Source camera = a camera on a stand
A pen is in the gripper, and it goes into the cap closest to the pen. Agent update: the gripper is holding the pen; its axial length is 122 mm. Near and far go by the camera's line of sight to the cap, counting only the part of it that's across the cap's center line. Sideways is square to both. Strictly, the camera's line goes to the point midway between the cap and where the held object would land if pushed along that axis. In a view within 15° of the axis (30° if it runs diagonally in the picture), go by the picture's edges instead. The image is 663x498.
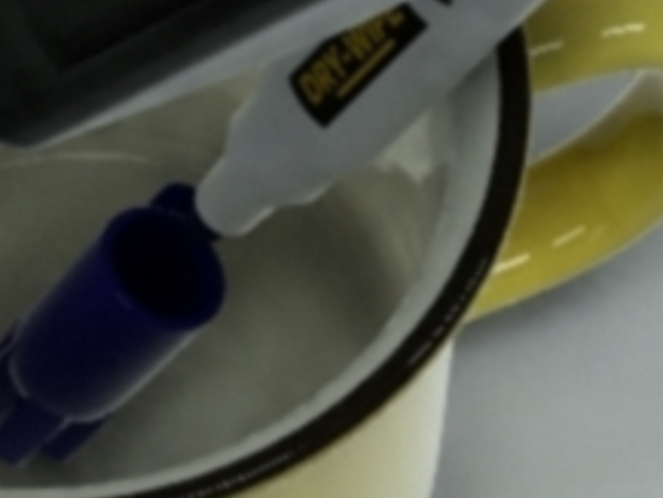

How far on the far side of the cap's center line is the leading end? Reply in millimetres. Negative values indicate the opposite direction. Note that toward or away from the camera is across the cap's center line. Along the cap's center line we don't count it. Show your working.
Leading end at [191, 239], cap at [164, 266]
Gap along the axis ≈ 3.2 mm
Pushed straight in, it lands at [177, 253]
Its miss has a component of 18.8 px further from the camera
Scale that way ≈ 6.75 px/mm
Offset = 18.8 / 6.75 = 2.8 mm
So: 2.8

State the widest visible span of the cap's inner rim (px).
120

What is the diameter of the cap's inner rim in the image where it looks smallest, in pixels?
89

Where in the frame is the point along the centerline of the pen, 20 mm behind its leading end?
[281, 150]

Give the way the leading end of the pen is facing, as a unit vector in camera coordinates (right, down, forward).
[-0.54, 0.45, 0.71]

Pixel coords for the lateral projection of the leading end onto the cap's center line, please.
[178, 253]
